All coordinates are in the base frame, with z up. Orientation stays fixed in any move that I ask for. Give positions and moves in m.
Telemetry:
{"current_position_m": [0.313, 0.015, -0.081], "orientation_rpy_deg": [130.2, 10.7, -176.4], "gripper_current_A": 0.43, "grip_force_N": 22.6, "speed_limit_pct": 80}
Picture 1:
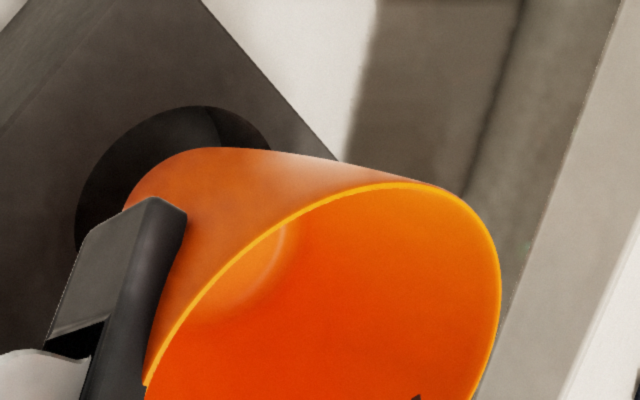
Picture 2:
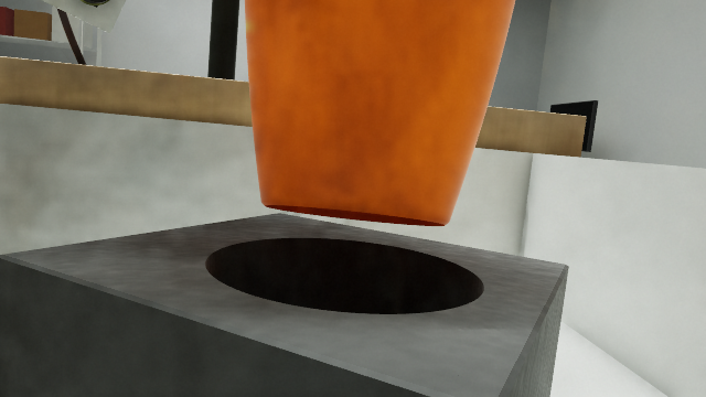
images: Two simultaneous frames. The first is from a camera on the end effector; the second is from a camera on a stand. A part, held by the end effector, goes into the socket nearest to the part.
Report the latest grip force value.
22.6 N
